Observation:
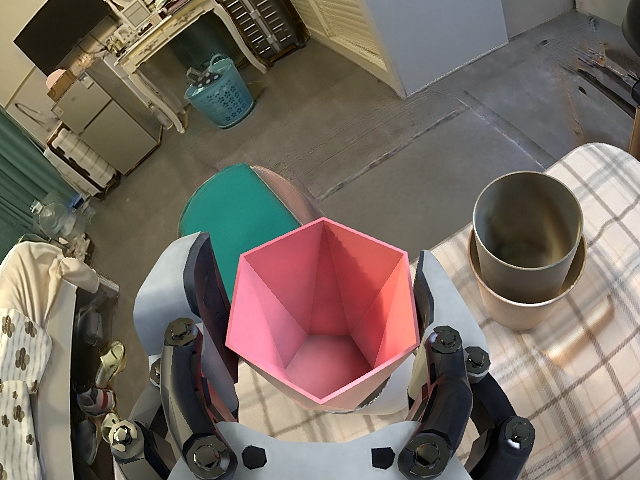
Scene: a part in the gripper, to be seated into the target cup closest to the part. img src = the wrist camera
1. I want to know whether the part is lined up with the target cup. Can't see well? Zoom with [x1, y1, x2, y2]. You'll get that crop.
[110, 160, 430, 480]
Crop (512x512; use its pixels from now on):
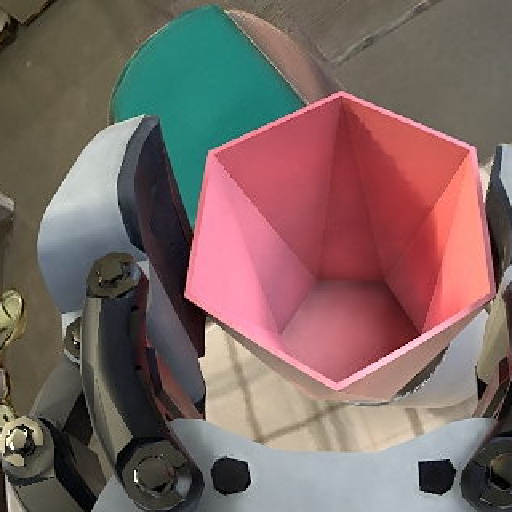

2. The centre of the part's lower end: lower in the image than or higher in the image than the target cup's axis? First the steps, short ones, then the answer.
Leading end at x=350, y=338, target cup at x=370, y=318
Gap along the axis ≈ 18.6 mm
Pushed straight in, it lands at x=370, y=345
Its miss has a component of 24.7 px down in the image
Scale that way ≈ 2.42 px/mm
Offset = 24.7 / 2.42 = 10.2 mm
Answer: Lower

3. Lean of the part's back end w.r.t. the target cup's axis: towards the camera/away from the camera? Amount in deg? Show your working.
Leading end at x=350, y=338
50 mm back along its center line: x=346, y=293
If it were straight, that would be at x=279, y=311
The difference has a component of 45.9 px towards the camera
At about 2.9 px/mm, that's 45.9 / 2.9 = 15.8 mm
Its back end leans asin(15.8 / 50) = 18° that way, so its leading end points away from the camera
Answer: Towards, 18 deg

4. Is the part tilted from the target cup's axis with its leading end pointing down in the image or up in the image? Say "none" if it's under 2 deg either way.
Down

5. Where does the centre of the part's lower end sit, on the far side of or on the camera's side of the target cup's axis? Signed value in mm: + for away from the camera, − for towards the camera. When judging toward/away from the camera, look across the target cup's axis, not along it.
-4.7
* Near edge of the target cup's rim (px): x=447, y=348
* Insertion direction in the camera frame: [0.44, 0.49, 0.75]
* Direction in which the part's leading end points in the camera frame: [0.05, 0.61, 0.79]
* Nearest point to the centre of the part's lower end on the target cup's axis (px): x=351, y=309
